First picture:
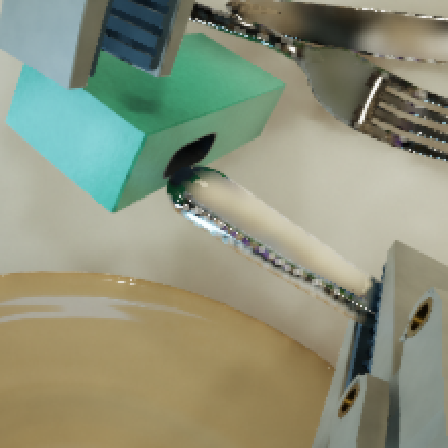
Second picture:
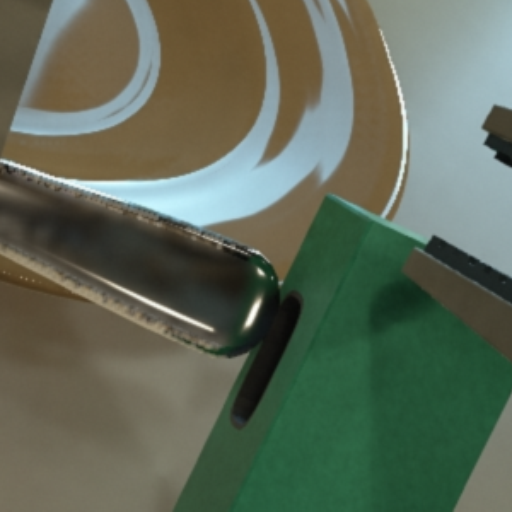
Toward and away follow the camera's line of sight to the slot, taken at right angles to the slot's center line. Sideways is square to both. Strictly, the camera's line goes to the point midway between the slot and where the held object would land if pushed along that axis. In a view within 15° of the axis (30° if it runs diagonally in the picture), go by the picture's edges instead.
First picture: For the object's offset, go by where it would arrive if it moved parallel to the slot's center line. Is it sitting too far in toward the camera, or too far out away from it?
Too far in toward the camera

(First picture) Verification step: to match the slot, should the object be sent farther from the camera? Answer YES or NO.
YES

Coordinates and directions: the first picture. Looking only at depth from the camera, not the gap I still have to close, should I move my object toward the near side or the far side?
Toward the far side.

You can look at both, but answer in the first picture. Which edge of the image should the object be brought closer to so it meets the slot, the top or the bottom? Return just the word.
top

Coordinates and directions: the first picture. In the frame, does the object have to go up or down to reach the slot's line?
It has to go up in the frame.
